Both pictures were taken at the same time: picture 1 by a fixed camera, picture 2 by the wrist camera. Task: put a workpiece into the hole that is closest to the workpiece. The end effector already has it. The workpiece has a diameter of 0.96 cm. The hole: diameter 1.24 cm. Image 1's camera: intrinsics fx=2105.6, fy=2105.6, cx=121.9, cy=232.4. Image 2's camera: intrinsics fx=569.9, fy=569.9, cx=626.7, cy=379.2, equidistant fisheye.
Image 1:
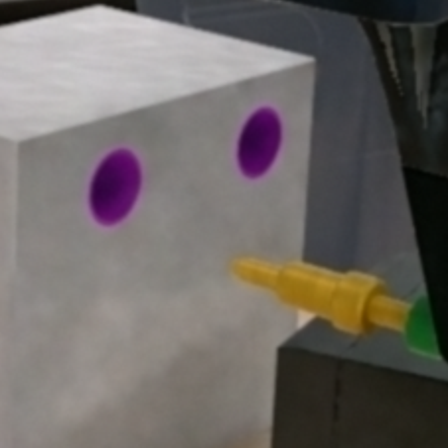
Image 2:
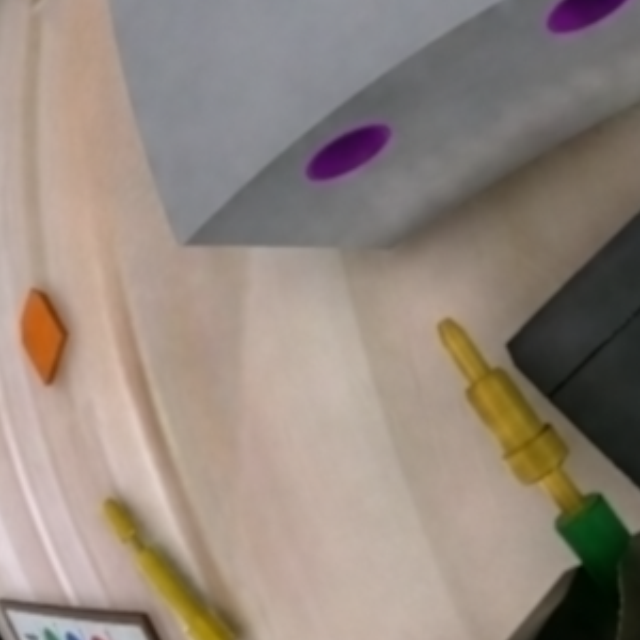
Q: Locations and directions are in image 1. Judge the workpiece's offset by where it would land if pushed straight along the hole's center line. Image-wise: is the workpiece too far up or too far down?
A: Too far down
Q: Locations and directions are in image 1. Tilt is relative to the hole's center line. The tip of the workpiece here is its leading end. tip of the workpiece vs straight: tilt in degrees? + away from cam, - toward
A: -4°
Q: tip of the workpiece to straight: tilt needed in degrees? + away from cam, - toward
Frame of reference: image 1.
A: +4°
